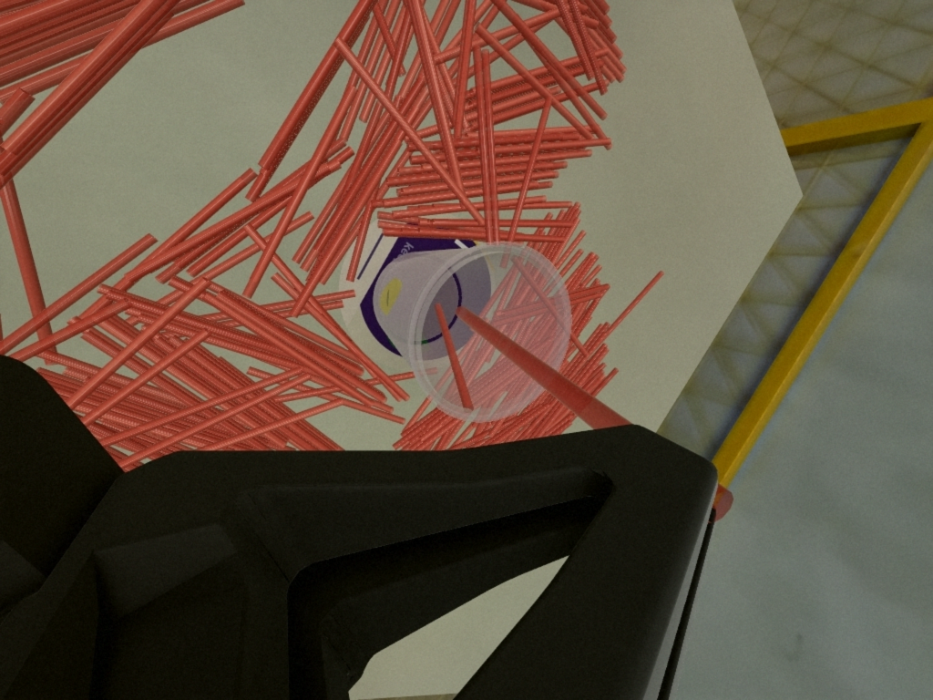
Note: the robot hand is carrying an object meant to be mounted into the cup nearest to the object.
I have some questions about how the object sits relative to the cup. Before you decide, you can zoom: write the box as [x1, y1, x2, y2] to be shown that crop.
[160, 60, 670, 570]
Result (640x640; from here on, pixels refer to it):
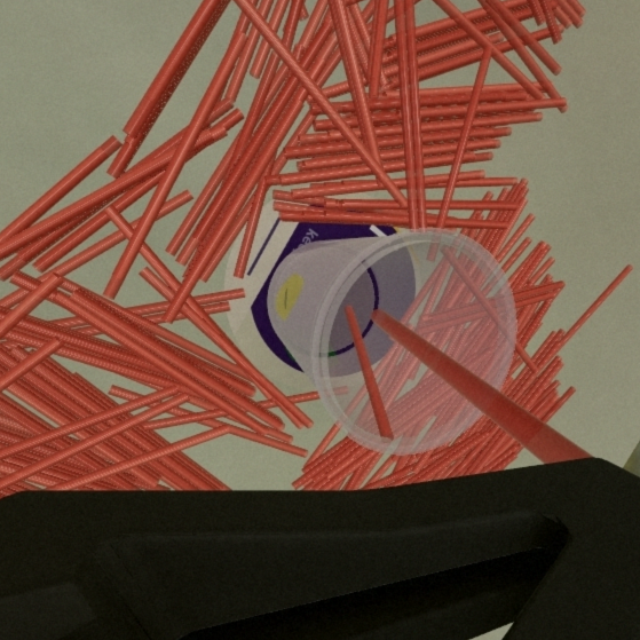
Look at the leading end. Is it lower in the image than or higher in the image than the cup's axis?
higher
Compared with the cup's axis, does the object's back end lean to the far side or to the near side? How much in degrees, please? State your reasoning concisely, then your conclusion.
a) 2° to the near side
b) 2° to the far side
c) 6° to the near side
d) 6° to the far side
If it were straight, the object would be seen about 27° from end-on
It's seen about 21° from end-on
Its back end leans 27 - 21 = 6° to the near side, so its leading end points to the far side
Answer: c
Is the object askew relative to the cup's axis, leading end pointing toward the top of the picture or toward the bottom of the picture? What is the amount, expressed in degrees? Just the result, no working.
up, 5°
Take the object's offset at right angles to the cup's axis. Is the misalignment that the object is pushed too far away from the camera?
No
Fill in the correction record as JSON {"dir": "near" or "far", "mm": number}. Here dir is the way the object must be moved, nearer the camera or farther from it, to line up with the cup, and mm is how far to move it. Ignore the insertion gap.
{"dir": "far", "mm": 27.8}
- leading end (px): (378, 316)
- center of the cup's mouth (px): (427, 349)
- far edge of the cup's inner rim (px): (497, 380)
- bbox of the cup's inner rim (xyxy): [328, 242, 509, 445]
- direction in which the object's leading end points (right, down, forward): [-0.30, -0.32, 0.90]
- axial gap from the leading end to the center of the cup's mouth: 2.6 mm
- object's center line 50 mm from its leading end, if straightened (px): (456, 349)
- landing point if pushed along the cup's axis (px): (375, 314)
